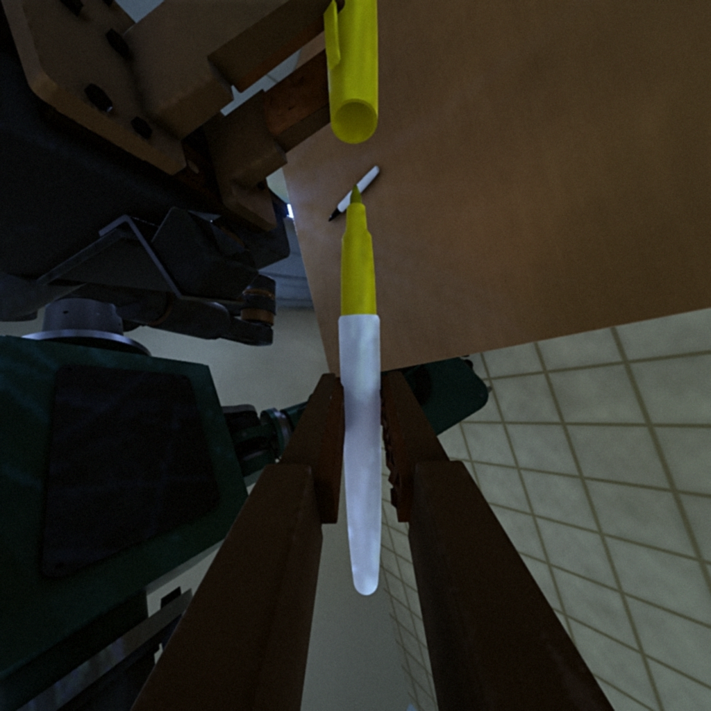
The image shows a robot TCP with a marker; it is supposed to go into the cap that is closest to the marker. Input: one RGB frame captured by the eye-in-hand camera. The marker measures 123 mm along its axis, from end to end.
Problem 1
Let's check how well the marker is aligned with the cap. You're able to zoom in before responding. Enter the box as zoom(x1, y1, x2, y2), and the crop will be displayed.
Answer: zoom(210, 0, 540, 330)
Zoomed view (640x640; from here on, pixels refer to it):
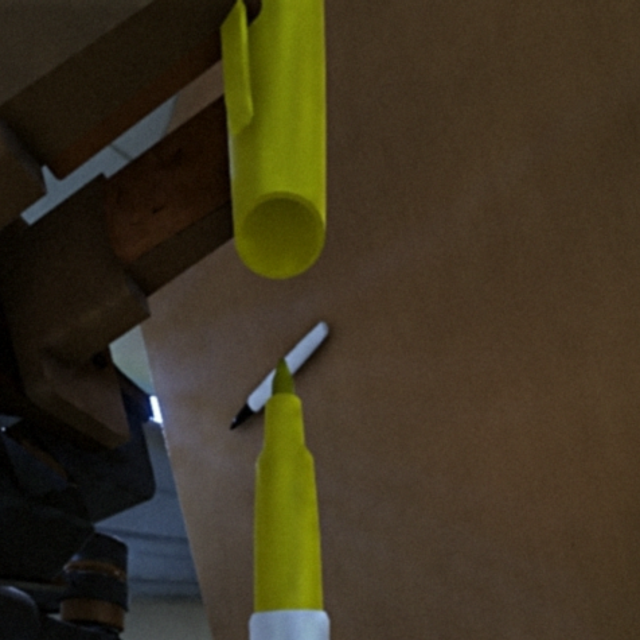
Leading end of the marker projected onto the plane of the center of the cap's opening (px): (277, 217)
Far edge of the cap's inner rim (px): (280, 274)
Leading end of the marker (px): (282, 360)
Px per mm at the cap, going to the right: 6.9
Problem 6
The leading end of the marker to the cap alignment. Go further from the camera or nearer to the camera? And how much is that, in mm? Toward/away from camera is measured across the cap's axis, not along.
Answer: Further, 3.2 mm
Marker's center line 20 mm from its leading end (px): (285, 504)
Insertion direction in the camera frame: [-0.03, -0.99, -0.14]
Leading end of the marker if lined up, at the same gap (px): (283, 374)
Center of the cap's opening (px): (279, 239)
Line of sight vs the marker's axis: 56°
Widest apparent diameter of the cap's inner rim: 80 px
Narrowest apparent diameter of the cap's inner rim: 76 px
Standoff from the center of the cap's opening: 17.7 mm
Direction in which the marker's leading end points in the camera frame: [-0.03, -1.00, -0.09]
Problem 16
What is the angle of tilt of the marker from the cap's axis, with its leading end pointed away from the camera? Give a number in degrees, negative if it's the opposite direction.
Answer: 3
